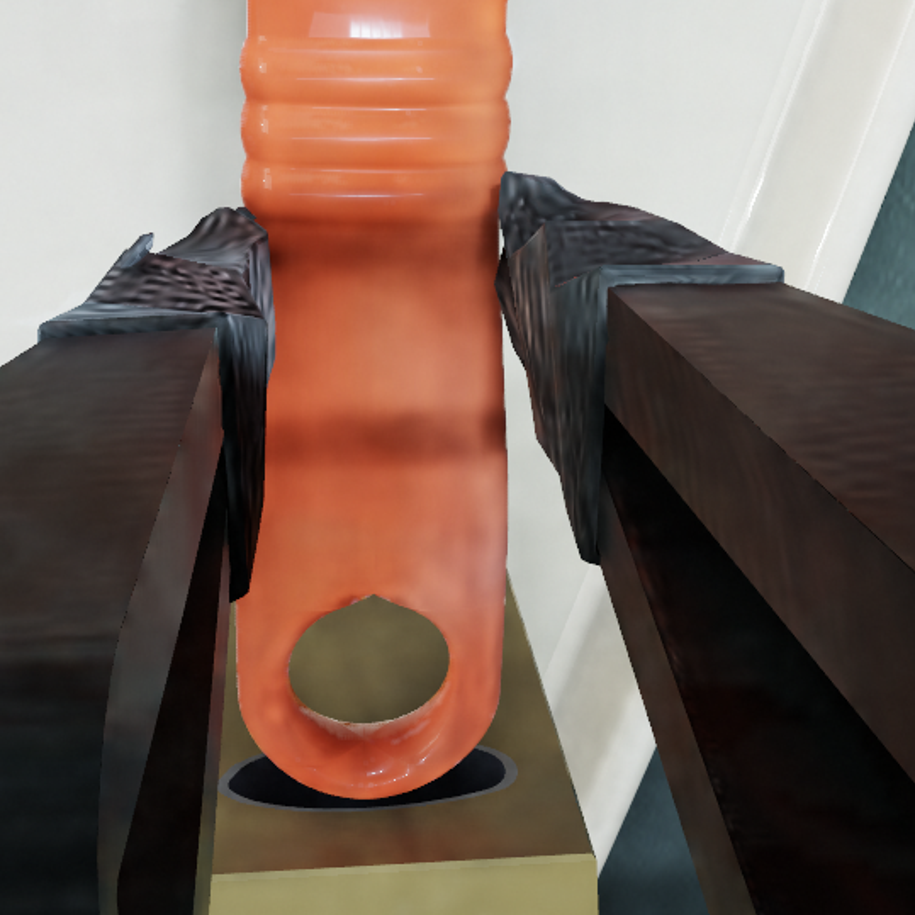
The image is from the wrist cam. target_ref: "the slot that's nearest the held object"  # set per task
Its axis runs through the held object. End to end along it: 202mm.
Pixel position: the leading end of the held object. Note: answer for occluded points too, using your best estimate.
x=361, y=779
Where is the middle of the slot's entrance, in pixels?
x=365, y=772
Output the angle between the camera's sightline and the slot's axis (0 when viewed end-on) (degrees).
54
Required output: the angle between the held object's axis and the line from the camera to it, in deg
45
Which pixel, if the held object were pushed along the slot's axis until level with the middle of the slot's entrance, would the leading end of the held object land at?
x=362, y=808
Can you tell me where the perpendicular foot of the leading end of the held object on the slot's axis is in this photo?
x=363, y=744
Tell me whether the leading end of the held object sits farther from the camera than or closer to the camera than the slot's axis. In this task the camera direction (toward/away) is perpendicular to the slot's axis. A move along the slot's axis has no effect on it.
closer
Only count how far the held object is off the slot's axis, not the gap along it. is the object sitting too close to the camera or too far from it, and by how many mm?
too close to the camera, 5.5 mm
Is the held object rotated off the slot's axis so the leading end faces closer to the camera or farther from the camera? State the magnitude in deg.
9° farther
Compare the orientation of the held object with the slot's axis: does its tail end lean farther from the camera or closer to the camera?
closer
